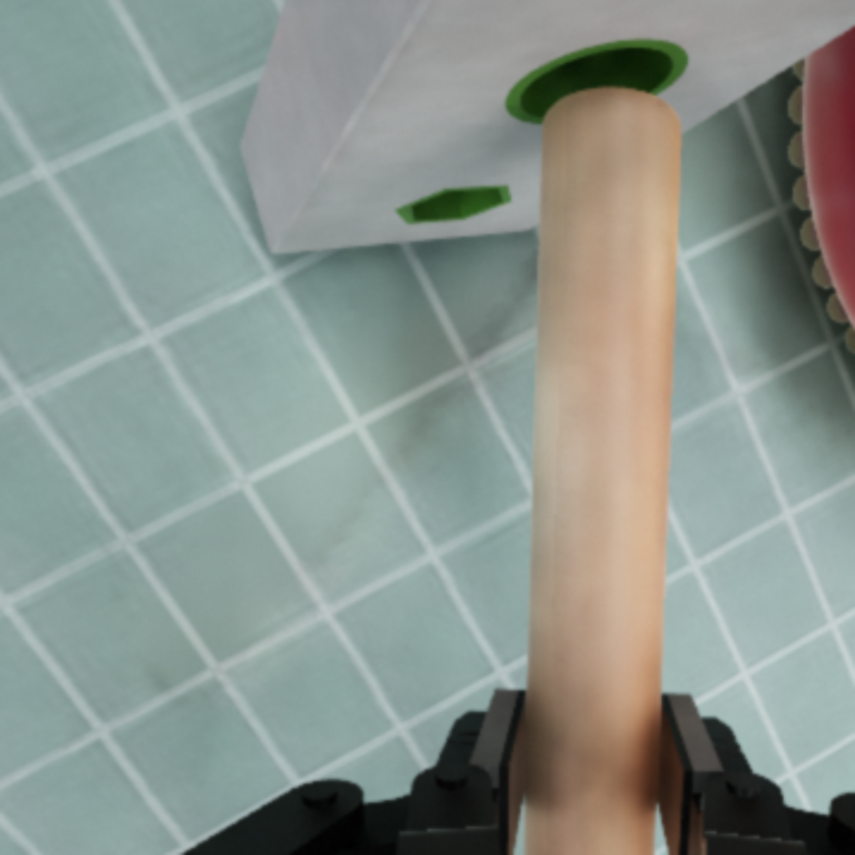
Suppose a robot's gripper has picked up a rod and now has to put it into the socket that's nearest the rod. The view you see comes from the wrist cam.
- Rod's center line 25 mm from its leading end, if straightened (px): (638, 259)
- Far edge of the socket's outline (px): (601, 112)
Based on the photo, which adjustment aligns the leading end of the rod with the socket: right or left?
Left
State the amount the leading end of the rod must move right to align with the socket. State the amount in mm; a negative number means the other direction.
-2
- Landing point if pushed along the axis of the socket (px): (607, 87)
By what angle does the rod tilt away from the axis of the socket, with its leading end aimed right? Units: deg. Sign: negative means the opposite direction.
13
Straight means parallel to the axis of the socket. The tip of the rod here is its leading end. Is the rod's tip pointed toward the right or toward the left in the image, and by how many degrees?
Toward the right, 13°
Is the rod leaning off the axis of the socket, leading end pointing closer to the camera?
No
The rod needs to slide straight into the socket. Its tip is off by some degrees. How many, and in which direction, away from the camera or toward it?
5 degrees, away from the camera.
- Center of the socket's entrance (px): (595, 86)
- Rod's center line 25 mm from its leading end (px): (607, 260)
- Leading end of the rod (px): (612, 112)
